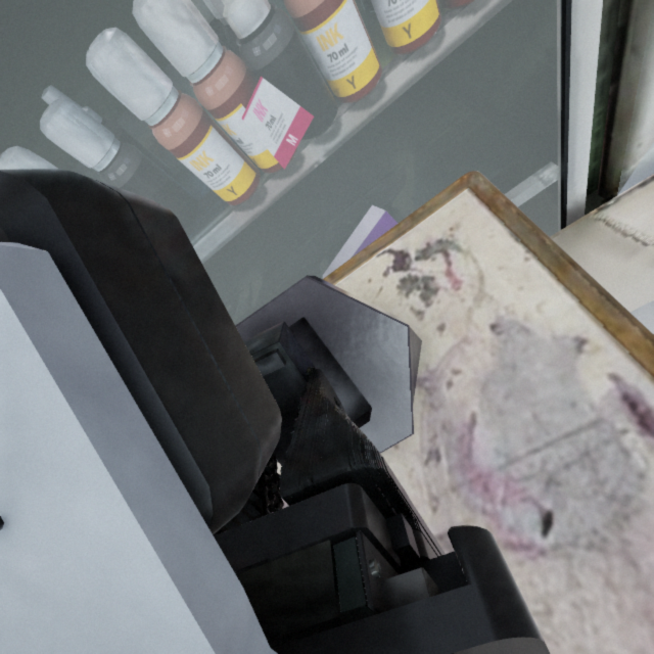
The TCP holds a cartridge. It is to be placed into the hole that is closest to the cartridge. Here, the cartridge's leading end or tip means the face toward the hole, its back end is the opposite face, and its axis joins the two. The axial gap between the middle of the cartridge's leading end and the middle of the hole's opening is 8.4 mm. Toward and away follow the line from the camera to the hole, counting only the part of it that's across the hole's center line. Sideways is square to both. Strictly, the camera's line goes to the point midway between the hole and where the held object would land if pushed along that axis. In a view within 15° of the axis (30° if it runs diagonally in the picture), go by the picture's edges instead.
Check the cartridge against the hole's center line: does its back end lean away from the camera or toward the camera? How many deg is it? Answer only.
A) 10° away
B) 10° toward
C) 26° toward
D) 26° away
A
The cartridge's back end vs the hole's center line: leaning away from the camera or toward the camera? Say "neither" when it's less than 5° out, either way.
away
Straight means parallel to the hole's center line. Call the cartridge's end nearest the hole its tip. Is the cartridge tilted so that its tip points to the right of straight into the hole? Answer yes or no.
no
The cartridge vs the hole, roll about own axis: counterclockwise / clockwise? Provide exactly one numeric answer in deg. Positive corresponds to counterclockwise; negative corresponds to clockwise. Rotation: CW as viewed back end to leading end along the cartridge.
-8
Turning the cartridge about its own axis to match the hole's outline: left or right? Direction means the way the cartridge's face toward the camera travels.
left
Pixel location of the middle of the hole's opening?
x=315, y=385
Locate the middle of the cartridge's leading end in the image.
x=290, y=386
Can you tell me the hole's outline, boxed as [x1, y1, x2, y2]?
[253, 317, 370, 450]
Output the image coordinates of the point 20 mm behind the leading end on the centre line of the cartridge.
x=286, y=414
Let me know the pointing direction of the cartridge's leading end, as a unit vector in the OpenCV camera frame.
[-0.01, -0.39, 0.92]
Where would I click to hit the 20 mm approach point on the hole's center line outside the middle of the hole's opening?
x=308, y=399
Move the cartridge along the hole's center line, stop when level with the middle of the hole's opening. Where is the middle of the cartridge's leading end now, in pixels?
x=294, y=380
